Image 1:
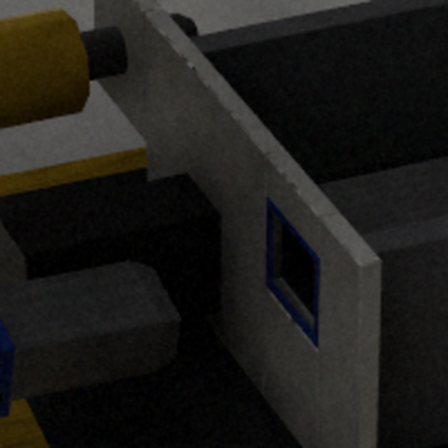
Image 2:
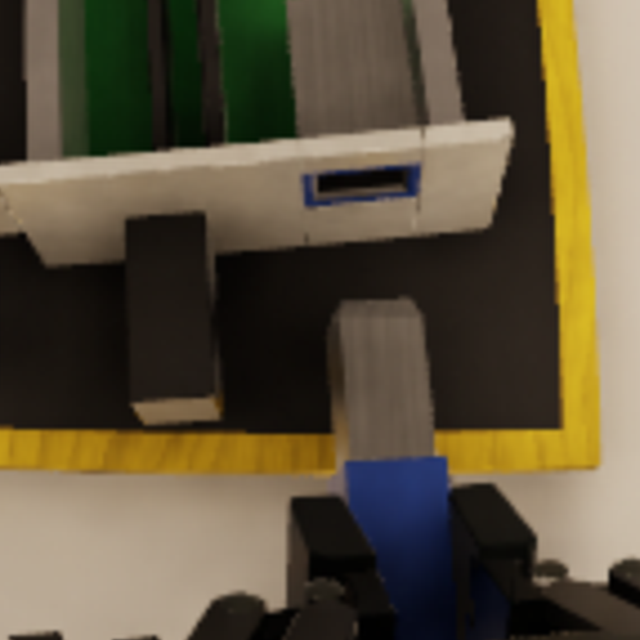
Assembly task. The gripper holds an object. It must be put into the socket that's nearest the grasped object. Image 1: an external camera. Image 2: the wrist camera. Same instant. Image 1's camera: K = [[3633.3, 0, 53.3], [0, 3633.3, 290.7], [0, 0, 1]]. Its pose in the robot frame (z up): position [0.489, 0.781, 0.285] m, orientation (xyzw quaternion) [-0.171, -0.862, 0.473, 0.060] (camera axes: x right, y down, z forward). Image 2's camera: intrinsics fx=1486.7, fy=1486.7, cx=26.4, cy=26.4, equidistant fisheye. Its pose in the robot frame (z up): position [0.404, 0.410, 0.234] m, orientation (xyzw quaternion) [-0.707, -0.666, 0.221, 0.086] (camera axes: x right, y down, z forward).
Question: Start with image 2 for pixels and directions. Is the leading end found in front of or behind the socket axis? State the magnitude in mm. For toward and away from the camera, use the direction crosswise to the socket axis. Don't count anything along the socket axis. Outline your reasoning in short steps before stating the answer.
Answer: Image 2: leading end at (371, 307), socket at (361, 186)
Image 1: leading end at (164, 311), socket at (291, 271)
Let g be the gap along the axis, d the offset away from image 2's camera, and s the offset to the right in image 2
s ≈ -0.2 mm
In image 2 it looks 17.1 mm out along the axis: 0.94 g + 0.35 d = 17.1
In image 1 it looks 1.4 mm across the axis (down is positive): 0.85 d + 0.53 s = 1.4
Solving: g = 17.5 mm, d = 1.8 mm
=> 1.8 mm behind
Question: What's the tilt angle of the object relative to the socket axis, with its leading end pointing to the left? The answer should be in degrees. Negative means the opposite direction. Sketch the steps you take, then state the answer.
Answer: Leading end at (371, 307)
30 mm back along its center line: (390, 517)
If it were straight, that would be at (388, 519)
The difference has a component of 1.9 px to the right
At about 7.44 px/mm, that's 1.9 / 7.44 = 0.3 mm
Its back end leans asin(0.3 / 30) = 1° that way, so its leading end points to the left
=> 1
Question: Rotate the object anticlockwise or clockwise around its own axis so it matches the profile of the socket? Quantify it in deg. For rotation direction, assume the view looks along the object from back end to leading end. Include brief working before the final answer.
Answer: Across its leading end, its midline runs from (333, 308) to (409, 306)
Matched to the socket, that would run from (332, 311) to (410, 303)
So it's rolled about 12° clockwise
=> 12° anticlockwise
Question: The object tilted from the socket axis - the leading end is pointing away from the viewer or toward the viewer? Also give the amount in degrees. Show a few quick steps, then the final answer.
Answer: If it were straight, the object would be seen about 74° from end-on
It's seen about 72° from end-on
Its back end leans 74 - 72 = 2° toward the viewer, so its leading end points away from the viewer
=> 2° away
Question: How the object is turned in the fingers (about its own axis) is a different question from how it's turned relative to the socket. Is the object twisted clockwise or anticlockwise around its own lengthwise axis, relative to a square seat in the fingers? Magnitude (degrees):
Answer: 2° clockwise
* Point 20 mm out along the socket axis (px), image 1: (146, 304)
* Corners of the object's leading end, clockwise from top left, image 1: (151, 260), (183, 317), (177, 363), (145, 306)
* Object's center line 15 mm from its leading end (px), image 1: (54, 333)
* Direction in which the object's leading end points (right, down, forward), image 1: [0.93, -0.18, 0.31]
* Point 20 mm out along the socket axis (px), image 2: (374, 320)
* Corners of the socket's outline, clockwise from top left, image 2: (314, 177), (409, 168), (407, 194), (315, 203)
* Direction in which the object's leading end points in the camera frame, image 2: [-0.01, -0.87, 0.49]
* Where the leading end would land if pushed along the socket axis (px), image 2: (360, 190)
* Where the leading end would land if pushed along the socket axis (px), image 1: (290, 283)
